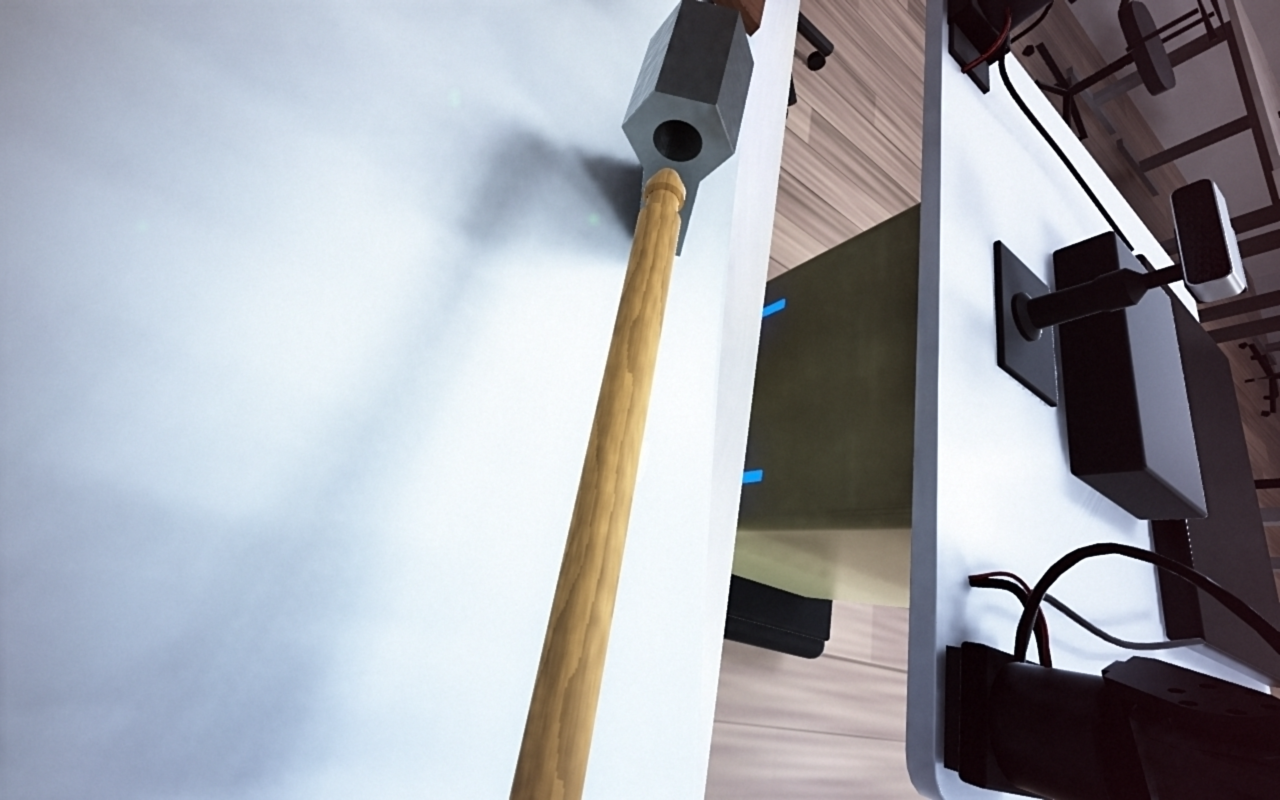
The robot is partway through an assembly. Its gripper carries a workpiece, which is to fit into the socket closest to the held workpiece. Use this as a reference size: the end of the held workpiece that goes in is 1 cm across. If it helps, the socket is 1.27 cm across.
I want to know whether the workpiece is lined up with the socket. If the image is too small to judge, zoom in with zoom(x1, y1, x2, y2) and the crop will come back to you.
zoom(570, 80, 770, 280)
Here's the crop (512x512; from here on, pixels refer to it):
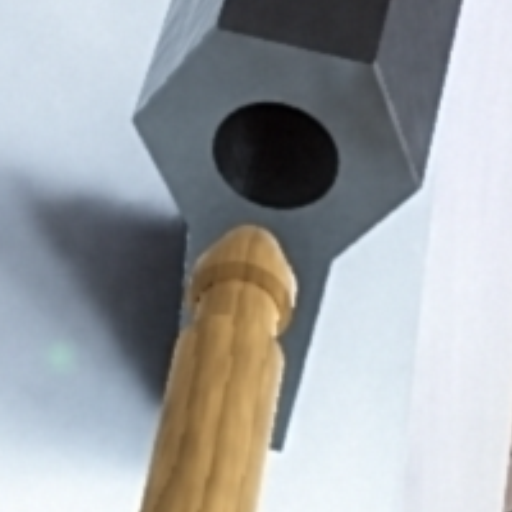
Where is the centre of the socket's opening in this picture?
x=275, y=157
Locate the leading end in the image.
x=250, y=249
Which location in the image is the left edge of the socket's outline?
x=213, y=138
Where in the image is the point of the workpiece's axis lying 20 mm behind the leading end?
x=220, y=401
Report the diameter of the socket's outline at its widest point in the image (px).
129
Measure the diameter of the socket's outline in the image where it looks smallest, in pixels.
104
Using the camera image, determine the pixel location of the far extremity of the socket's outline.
x=262, y=206
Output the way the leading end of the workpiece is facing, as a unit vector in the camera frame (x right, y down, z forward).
[0.16, -0.87, 0.47]
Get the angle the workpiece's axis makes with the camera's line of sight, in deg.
40
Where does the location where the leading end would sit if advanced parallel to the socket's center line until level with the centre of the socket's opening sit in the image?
x=273, y=166
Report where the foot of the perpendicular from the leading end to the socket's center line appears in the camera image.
x=252, y=241
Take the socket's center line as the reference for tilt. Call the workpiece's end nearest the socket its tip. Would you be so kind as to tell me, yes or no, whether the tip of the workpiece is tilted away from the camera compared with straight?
Yes
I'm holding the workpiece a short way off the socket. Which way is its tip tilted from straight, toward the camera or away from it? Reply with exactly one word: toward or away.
away
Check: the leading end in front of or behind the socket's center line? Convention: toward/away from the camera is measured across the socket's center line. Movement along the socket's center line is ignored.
Behind
